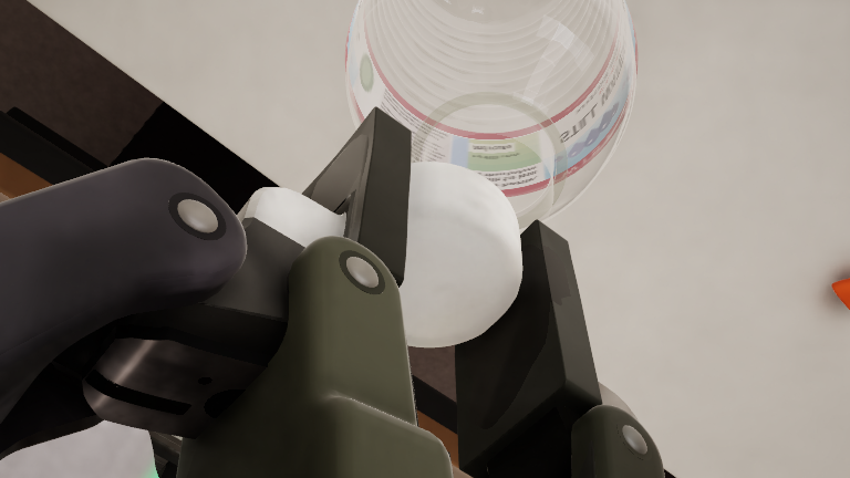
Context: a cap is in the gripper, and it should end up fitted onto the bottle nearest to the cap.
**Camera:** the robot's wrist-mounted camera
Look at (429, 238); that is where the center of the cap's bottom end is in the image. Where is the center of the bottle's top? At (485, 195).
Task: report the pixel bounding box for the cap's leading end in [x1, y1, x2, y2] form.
[339, 159, 519, 308]
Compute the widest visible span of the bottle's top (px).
135 px
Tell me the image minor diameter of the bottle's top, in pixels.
117 px
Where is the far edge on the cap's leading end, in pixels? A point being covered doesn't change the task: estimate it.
(422, 308)
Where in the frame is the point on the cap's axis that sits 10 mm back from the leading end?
(429, 276)
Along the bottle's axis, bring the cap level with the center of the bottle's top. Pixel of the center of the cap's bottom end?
(434, 207)
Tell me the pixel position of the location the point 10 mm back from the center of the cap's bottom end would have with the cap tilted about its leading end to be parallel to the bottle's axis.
(423, 273)
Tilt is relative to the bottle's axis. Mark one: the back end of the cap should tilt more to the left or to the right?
left
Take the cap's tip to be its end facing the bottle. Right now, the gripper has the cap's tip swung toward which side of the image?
Left
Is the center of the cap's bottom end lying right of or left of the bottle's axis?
Left
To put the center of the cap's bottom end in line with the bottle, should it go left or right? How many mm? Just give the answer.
Right, 8.2 mm
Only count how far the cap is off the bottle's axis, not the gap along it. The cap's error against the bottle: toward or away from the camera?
Away
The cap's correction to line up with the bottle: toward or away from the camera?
Toward
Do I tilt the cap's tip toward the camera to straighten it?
No.
